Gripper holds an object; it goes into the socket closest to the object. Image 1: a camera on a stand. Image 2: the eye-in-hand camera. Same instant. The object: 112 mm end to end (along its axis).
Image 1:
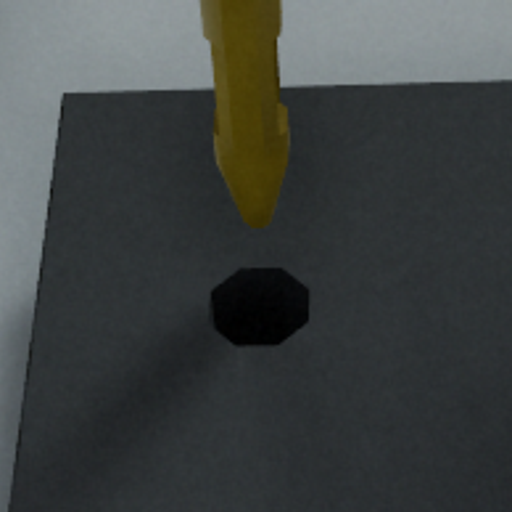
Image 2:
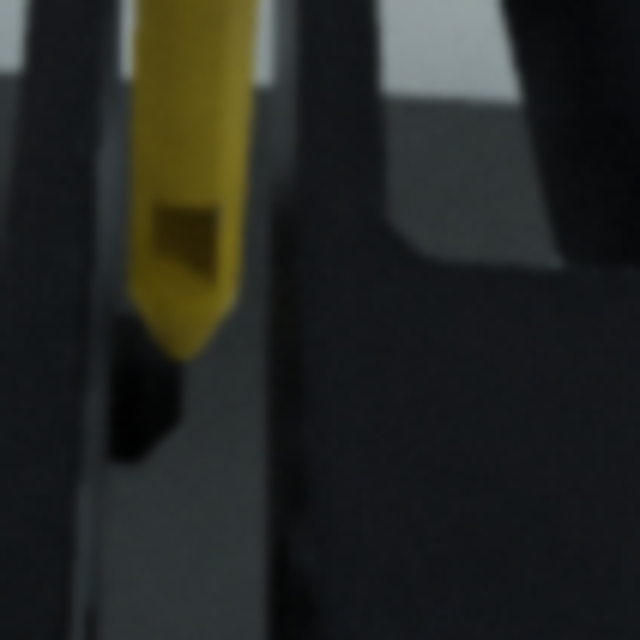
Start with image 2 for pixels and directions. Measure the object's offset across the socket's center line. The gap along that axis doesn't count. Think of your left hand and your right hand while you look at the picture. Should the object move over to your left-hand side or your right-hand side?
It should move over to the left-hand side.
